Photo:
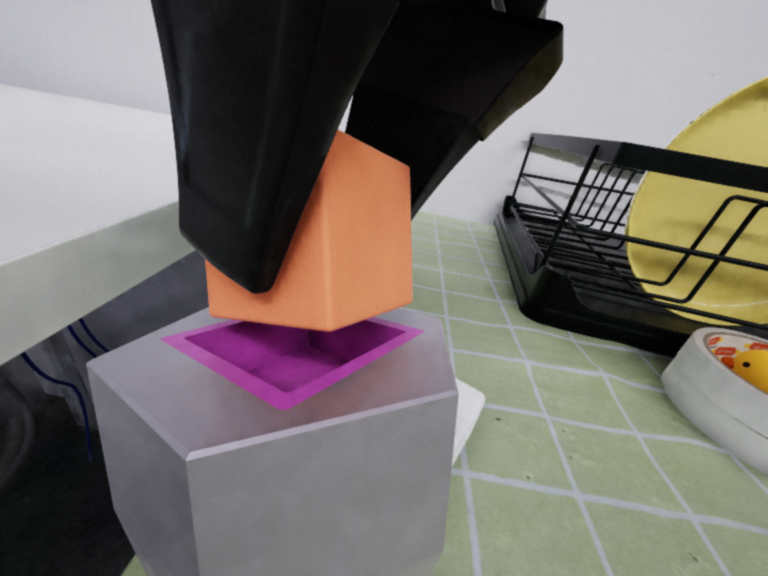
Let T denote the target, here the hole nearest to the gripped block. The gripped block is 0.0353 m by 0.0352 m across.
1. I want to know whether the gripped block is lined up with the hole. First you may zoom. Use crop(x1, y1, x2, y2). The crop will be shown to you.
crop(170, 80, 570, 480)
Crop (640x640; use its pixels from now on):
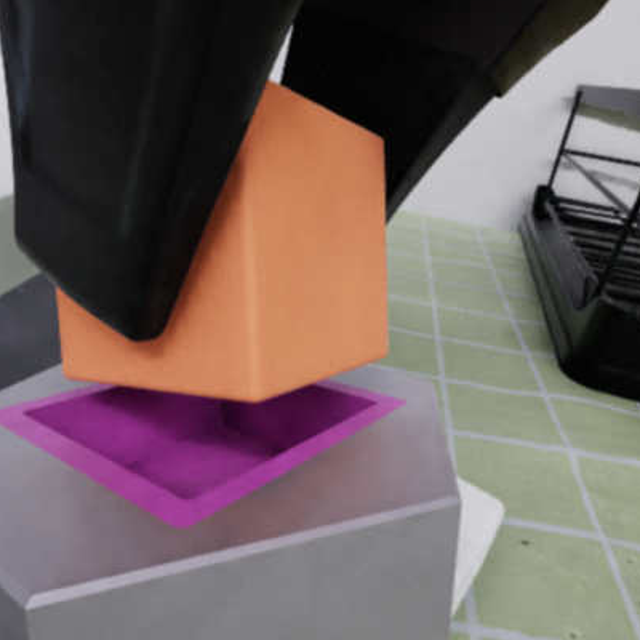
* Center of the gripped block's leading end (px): [239, 368]
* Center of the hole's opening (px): [210, 407]
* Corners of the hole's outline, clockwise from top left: [19, 412], [220, 358], [379, 402], [188, 502]
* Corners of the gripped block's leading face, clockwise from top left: [60, 381], [229, 348], [390, 358], [257, 406]
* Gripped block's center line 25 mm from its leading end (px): [231, 203]
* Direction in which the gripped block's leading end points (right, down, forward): [0.02, 0.99, 0.11]
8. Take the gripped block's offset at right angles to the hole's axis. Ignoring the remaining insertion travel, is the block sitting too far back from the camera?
Yes.
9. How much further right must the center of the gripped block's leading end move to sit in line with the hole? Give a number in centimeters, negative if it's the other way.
-0.45
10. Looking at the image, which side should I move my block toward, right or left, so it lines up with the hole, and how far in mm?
Left, 4.5 mm
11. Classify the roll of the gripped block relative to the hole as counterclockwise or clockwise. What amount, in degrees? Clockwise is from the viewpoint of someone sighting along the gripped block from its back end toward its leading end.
Counterclockwise, 6 degrees
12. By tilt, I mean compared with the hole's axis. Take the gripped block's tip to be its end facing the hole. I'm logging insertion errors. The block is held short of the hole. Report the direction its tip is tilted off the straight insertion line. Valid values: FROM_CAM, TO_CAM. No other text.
TO_CAM
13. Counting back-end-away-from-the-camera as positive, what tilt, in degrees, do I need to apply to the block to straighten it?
-8 degrees
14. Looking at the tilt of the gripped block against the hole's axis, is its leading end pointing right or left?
Right
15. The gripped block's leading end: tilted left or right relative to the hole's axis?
Right
